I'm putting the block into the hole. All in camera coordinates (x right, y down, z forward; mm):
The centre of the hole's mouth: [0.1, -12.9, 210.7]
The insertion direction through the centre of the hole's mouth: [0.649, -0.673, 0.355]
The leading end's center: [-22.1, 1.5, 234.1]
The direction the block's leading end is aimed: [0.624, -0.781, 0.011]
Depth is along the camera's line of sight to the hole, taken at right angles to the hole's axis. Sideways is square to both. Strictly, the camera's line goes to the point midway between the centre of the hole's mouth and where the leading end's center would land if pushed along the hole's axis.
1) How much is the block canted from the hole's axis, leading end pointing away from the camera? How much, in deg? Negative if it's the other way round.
-20

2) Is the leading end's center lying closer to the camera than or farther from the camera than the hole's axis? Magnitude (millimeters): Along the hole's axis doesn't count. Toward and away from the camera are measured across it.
Farther, 31 mm

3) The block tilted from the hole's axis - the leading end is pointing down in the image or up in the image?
Up
